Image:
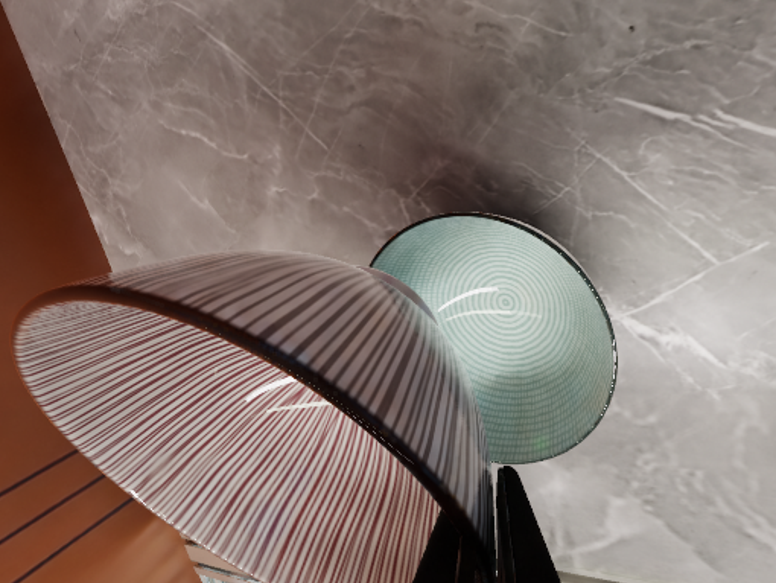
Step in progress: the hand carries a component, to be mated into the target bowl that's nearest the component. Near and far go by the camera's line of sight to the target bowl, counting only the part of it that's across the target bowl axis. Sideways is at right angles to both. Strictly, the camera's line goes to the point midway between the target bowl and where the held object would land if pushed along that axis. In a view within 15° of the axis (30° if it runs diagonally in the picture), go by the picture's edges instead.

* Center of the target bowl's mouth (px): [473, 346]
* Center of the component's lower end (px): [376, 323]
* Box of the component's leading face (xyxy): [314, 263, 443, 374]
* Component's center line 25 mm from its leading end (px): [334, 378]
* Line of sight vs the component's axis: 52 degrees
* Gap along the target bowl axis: 30.5 mm
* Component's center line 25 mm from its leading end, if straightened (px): [326, 360]
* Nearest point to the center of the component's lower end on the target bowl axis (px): [442, 390]
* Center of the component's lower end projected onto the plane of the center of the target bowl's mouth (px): [419, 291]

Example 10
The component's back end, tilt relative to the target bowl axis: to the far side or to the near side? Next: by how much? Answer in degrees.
9 degrees to the far side

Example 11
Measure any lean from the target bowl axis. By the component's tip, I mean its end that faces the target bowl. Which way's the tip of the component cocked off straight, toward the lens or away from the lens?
Toward

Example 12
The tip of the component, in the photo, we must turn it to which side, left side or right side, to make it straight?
right
